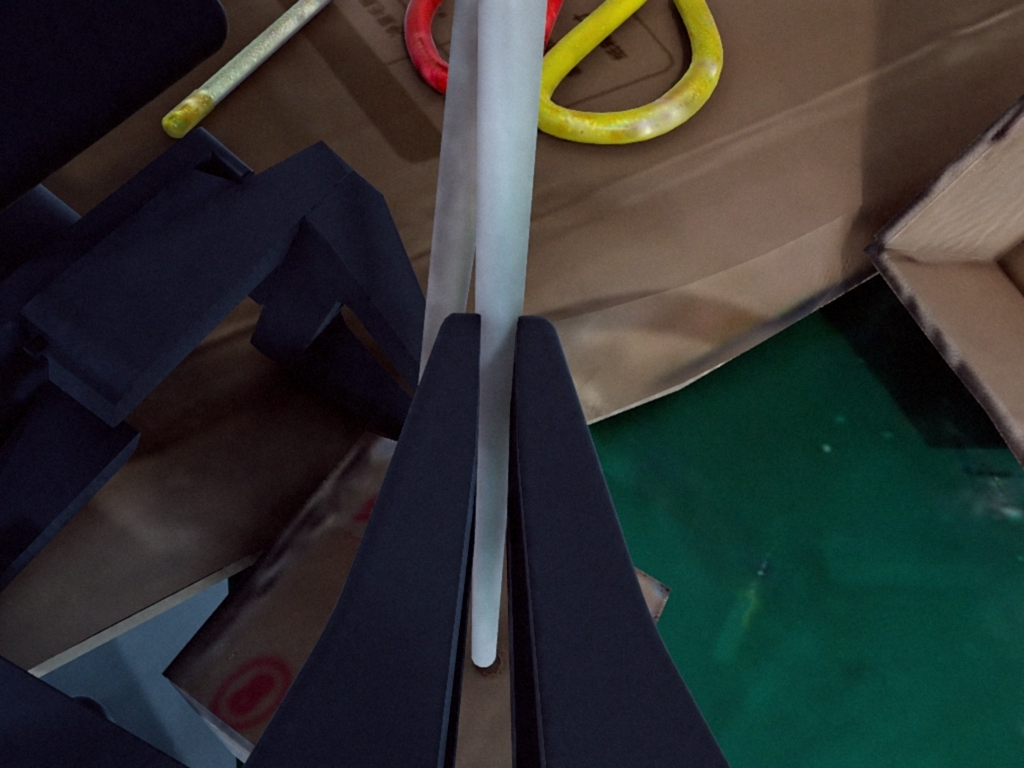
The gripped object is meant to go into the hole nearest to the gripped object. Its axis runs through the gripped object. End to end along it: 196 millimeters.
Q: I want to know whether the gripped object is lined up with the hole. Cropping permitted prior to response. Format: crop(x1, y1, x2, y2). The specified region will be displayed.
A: crop(410, 600, 520, 710)
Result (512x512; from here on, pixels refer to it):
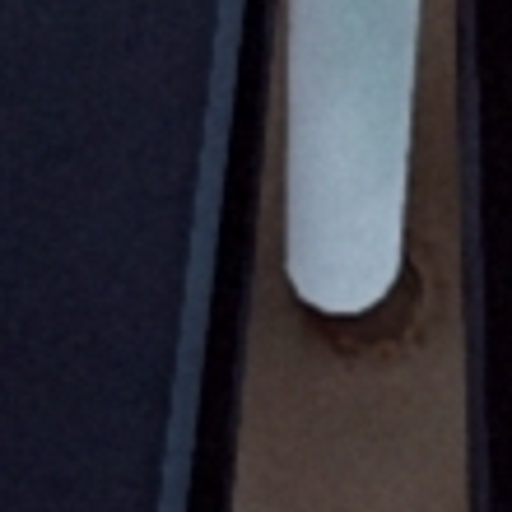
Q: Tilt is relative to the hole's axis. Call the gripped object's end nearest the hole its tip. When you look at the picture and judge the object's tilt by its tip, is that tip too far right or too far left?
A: The tip is too far right.
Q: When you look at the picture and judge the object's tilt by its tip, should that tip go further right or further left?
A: The tip should go further left.
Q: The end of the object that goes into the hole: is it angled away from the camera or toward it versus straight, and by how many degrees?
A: Toward the camera, 2°
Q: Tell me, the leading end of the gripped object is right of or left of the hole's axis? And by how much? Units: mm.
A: 1.5 mm left
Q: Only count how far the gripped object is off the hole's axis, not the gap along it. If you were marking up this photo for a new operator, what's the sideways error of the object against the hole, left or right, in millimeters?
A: Left, 1.5 mm
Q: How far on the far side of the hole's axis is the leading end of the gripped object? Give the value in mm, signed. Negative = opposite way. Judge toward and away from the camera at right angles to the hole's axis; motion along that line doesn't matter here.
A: -0.4
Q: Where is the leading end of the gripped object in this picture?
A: (342, 261)
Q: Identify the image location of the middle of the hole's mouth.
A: (370, 292)
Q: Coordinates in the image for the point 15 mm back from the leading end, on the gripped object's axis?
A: (347, 137)
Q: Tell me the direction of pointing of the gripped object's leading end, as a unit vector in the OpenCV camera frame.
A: [-0.04, 0.58, 0.81]
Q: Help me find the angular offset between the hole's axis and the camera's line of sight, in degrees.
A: 15
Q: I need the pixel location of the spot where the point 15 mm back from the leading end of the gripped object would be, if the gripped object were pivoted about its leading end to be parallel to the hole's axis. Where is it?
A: (368, 155)
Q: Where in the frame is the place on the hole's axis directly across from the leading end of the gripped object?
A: (379, 261)
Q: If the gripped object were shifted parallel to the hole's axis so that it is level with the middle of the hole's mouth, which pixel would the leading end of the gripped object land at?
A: (334, 292)
